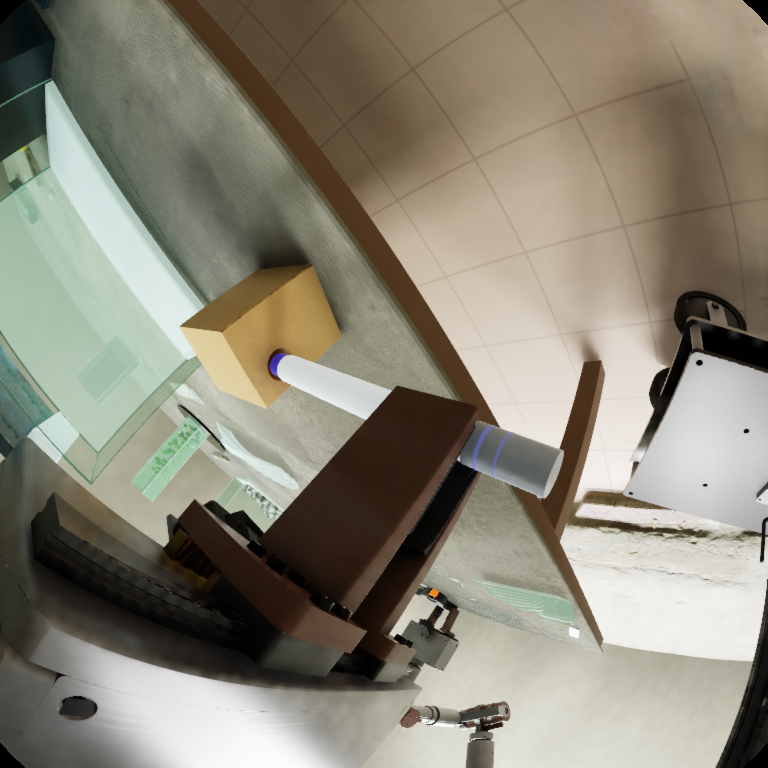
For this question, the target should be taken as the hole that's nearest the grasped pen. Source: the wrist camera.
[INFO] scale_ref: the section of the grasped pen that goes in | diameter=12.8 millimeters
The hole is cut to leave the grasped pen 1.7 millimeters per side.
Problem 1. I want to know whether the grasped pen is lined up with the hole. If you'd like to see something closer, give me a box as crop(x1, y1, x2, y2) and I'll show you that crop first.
crop(220, 310, 360, 450)
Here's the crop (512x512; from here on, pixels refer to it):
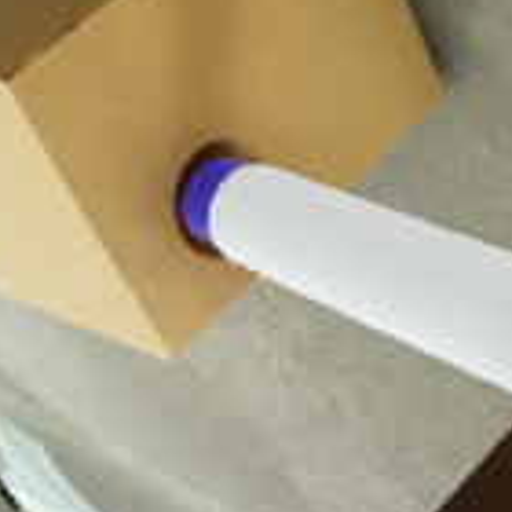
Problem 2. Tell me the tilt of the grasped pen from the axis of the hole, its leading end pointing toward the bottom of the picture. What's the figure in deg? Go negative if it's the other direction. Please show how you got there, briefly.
Leading end at (218,199)
50 mm back along its center line: (470,303)
If it were straight, that would be at (503,263)
The difference has a component of 46.3 px toward the bottom of the picture
At about 9.6 px/mm, that's 46.3 / 9.6 = 4.8 mm
Its tail end leans asin(4.8 / 50) = 6° that way, so its leading end points toward the top of the picture
Answer: -6
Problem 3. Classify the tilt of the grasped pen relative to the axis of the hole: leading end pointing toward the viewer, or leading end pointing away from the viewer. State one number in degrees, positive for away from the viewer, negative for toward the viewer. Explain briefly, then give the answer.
If it were straight, the grasped pen would be seen about 38° from end-on
It's seen about 34° from end-on
Its tail end leans 38 - 34 = 4° toward the viewer, so its leading end points away from the viewer
Answer: 4
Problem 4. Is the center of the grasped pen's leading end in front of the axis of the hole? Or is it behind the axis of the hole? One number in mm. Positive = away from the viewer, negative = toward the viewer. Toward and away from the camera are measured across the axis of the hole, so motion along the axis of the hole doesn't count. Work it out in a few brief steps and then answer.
Leading end at (218,199), hole at (223,199)
Gap along the axis ≈ 3.5 mm
Pushed straight in, it lands at (202,195)
Its miss has a component of 20.8 px toward the viewer
Scale that way ≈ 5.87 px/mm
Offset = 20.8 / 5.87 = 3.5 mm
Answer: -3.5
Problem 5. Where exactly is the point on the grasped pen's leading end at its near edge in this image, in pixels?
(183,191)
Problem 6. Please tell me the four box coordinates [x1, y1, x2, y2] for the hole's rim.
[173, 139, 270, 259]
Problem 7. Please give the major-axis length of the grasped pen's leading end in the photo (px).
86 px
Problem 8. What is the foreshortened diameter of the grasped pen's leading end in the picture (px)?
70 px
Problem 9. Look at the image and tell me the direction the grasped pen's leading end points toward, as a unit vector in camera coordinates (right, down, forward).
[-0.73, -0.25, 0.63]
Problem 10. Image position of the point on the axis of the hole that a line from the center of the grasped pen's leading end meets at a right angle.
(238,202)
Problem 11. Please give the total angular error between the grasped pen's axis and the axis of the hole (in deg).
7 degrees
